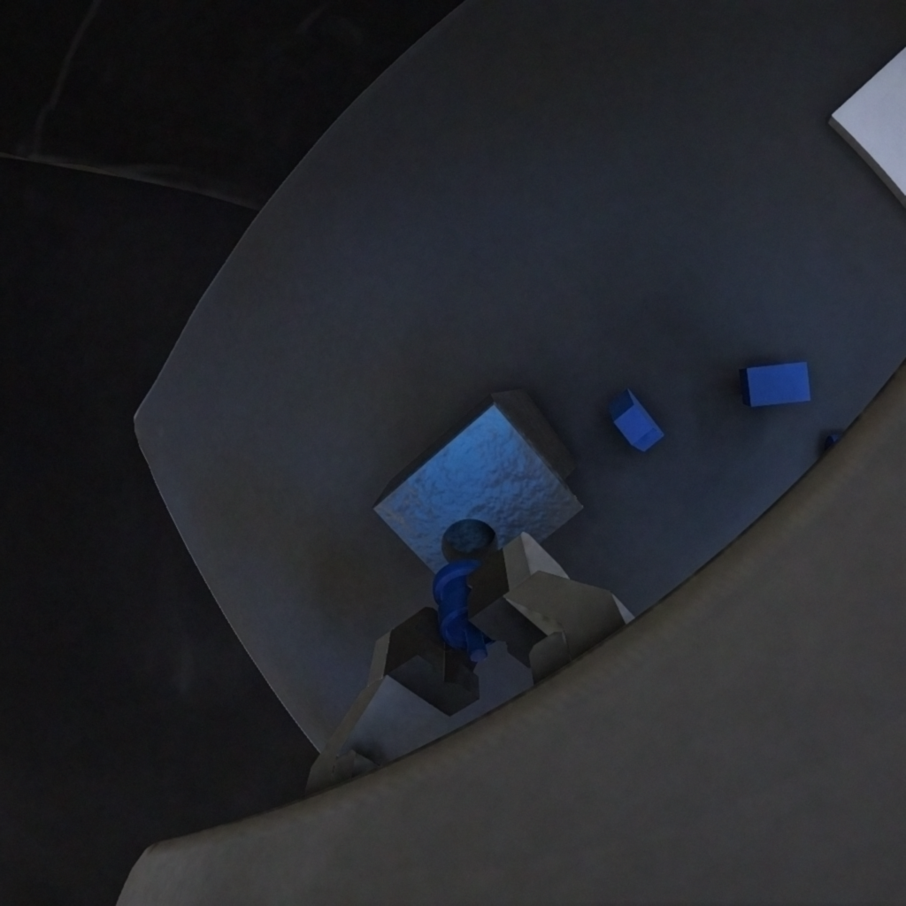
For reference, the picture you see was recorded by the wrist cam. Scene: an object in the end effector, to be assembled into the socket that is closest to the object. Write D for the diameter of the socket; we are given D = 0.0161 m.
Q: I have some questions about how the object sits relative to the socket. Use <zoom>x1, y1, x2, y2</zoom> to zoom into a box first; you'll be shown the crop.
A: <zoom>330, 470, 550, 690</zoom>
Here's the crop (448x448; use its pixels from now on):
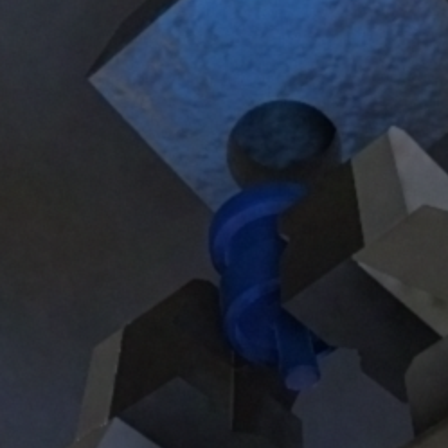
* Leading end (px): (273, 230)
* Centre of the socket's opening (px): (284, 154)
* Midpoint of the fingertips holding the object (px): (287, 271)
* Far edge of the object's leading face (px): (269, 277)
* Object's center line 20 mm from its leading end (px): (295, 361)
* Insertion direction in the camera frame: [0.04, -0.19, 0.98]
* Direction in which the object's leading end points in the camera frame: [-0.09, -0.42, 0.90]
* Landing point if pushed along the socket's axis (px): (276, 146)
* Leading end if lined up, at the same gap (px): (281, 239)
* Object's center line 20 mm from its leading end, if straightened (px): (268, 325)
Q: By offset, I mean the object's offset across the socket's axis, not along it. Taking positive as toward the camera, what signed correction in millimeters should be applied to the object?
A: -1 mm
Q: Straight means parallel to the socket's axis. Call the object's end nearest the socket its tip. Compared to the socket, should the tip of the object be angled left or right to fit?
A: Right.
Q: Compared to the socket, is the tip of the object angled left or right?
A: Left.
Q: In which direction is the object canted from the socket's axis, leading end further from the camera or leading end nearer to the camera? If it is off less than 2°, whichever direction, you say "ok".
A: Nearer
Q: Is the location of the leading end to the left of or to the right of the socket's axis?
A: Left
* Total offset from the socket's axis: 2 mm
